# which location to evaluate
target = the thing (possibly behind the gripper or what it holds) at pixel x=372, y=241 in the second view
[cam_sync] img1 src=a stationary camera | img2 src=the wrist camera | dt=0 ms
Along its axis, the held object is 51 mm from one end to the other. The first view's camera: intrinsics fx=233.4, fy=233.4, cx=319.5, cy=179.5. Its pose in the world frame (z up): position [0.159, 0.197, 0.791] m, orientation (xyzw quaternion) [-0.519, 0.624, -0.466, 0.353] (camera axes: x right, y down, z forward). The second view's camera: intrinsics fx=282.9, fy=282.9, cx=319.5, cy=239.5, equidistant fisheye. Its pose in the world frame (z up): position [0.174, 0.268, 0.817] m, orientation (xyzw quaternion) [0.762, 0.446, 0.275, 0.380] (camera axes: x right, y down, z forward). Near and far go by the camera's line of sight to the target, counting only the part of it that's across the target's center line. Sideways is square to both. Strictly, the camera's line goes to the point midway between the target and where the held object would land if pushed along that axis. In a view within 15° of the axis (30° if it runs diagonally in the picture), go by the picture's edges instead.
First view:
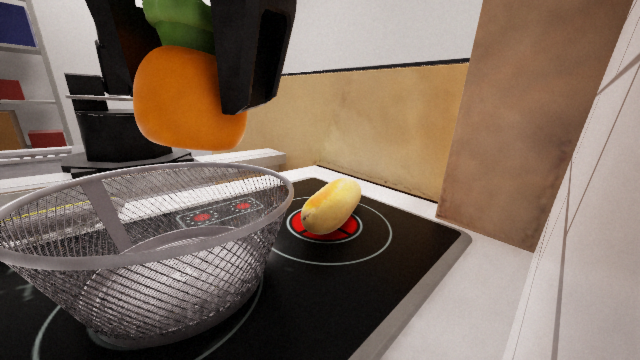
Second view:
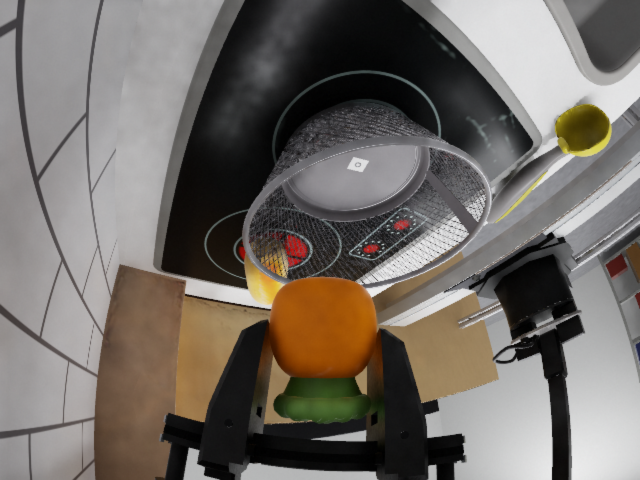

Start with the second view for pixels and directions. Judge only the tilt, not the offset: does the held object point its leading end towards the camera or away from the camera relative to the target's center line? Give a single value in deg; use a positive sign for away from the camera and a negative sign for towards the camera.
-6.9

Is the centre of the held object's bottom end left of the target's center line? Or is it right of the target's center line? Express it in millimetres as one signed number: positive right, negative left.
-24.1

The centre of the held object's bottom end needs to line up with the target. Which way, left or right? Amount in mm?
right, 24.1 mm

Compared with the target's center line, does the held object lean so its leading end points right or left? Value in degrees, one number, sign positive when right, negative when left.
6.3

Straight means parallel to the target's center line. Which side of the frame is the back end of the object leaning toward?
Left

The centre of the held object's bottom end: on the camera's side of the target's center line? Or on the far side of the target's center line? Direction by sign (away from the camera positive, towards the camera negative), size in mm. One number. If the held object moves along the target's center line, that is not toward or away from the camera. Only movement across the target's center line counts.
-15.8

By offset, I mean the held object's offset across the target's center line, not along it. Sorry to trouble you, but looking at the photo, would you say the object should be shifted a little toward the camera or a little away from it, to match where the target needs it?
away
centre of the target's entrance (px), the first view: (174, 188)
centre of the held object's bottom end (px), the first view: (194, 145)
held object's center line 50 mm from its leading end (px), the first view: (200, 13)
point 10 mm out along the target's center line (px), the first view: (171, 170)
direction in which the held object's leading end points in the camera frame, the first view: [-0.16, 0.96, 0.21]
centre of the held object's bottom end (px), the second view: (323, 287)
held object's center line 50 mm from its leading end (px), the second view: (322, 417)
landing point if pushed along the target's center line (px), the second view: (317, 231)
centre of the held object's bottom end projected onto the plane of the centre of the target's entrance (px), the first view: (201, 204)
